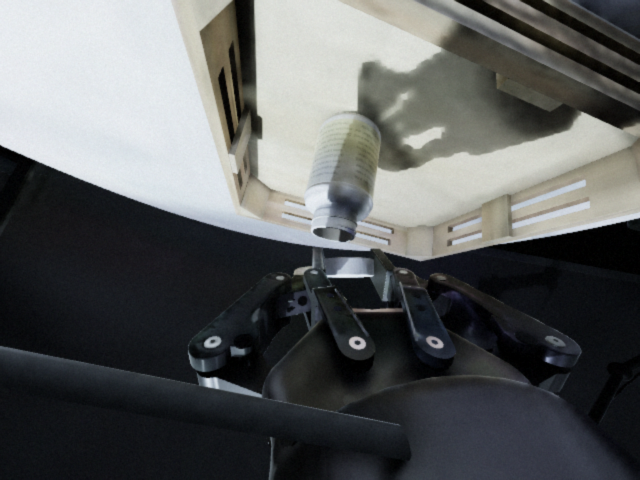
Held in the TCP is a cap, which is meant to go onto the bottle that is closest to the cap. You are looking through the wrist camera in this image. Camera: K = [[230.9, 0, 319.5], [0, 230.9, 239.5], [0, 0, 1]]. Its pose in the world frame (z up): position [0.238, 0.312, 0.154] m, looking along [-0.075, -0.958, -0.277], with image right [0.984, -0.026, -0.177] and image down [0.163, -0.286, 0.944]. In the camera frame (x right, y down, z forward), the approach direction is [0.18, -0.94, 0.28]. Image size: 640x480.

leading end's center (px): (346, 260)
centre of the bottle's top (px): (332, 234)
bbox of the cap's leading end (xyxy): [319, 257, 374, 263]
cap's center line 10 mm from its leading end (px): (346, 274)
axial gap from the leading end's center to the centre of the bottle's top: 19.5 mm
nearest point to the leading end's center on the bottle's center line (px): (328, 258)
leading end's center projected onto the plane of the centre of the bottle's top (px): (350, 235)
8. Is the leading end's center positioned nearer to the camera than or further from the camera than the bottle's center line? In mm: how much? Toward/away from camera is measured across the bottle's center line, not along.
Hard to tell from this view: somewhere between 14.0 mm nearer and 3.0 mm nearer. A closer look or another angle would help.
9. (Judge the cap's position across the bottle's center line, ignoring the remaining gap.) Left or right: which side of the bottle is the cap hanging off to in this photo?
right
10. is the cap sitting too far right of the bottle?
yes
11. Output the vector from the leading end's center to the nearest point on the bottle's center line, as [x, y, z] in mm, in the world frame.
[-13.5, -5.0, 0.0]
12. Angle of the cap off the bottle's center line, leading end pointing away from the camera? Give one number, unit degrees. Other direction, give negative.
-5
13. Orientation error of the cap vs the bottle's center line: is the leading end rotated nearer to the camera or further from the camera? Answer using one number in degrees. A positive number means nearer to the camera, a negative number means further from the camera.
5
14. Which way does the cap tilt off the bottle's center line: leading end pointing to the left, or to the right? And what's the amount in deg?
10 degrees left
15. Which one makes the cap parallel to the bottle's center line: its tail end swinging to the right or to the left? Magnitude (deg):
10 degrees left
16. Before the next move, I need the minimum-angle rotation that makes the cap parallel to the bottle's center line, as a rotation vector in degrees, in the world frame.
[-5, -10, 0]
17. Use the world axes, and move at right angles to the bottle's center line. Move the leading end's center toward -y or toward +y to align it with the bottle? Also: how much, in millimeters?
Can't tell exactly from this view: somewhere between 11.0 mm -y and 0.0 mm. I'd look again from closer, or from another side.
